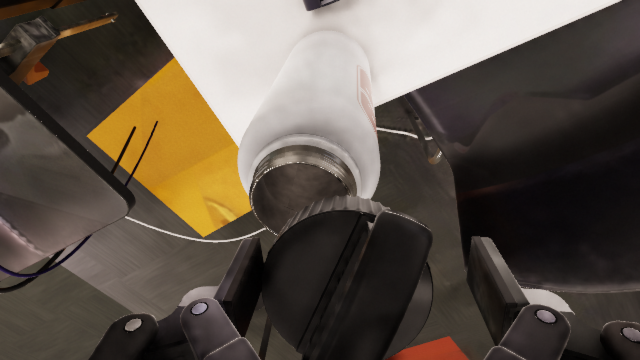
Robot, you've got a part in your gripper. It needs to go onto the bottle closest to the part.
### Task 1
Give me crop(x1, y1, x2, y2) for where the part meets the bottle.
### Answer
crop(230, 30, 560, 360)
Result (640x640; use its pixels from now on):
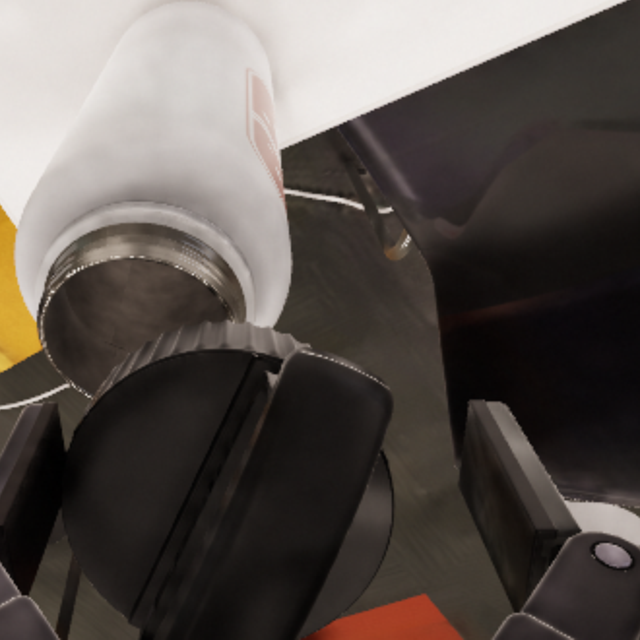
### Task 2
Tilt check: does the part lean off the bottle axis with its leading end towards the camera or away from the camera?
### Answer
Away
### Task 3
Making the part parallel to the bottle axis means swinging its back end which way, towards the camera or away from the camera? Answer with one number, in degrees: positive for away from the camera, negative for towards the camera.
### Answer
+21
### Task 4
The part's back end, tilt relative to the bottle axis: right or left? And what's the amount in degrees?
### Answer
Left, 3°
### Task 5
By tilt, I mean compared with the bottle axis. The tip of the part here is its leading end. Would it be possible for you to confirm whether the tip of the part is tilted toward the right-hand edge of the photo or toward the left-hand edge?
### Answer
It is tilted toward the right-hand edge.
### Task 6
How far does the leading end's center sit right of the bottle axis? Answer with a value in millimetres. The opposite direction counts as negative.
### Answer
+26
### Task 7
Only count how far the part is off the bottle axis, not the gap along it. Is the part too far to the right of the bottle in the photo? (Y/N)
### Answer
Y
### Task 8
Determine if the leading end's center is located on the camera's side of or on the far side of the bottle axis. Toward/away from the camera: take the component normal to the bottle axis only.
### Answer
Far side
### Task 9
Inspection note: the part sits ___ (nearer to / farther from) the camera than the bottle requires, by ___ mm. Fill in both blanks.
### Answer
Farther from, 1 mm
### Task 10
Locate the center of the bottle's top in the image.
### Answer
(138, 341)
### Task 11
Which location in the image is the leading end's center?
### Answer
(225, 457)
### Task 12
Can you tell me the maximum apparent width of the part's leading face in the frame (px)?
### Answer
289 px
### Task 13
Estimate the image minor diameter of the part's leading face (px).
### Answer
263 px
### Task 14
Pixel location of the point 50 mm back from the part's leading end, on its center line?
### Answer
(218, 593)
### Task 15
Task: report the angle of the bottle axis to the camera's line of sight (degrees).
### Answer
39°
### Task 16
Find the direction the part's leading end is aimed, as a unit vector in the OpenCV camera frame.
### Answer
[0.10, -0.21, 0.97]
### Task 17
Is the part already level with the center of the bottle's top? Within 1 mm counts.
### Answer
No
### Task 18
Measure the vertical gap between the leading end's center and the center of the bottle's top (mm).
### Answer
38 mm
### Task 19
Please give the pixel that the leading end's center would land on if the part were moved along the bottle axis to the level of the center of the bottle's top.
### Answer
(228, 355)
